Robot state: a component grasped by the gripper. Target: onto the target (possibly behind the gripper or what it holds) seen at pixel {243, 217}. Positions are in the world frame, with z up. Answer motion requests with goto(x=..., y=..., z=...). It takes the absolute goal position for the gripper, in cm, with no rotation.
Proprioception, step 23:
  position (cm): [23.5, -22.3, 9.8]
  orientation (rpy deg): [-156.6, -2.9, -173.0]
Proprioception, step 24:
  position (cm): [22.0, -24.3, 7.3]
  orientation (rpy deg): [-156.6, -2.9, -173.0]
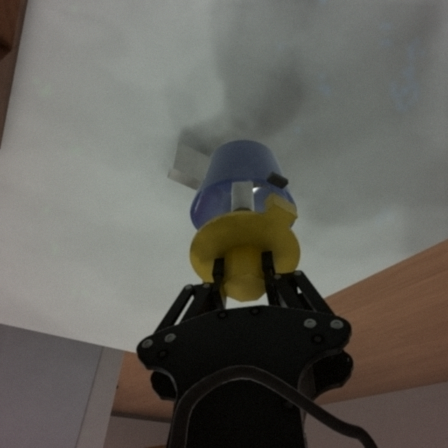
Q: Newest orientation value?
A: [-156.6, -2.9, -173.0]
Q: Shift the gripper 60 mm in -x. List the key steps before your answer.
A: Now at [22.0, -24.3, 7.3]
Move by [-6.0, 0.0, 0.0]
x: 22.0 - 6.0 = 16.0
y: -24.3 + 0.0 = -24.3
z: 7.3 + 0.0 = 7.3
Final answer: goto(x=16.0, y=-24.3, z=7.3)
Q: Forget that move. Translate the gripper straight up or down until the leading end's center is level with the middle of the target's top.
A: goto(x=22.0, y=-24.3, z=6.2)
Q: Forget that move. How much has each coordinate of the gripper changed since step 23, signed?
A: [-1.5, -2.0, -2.5]
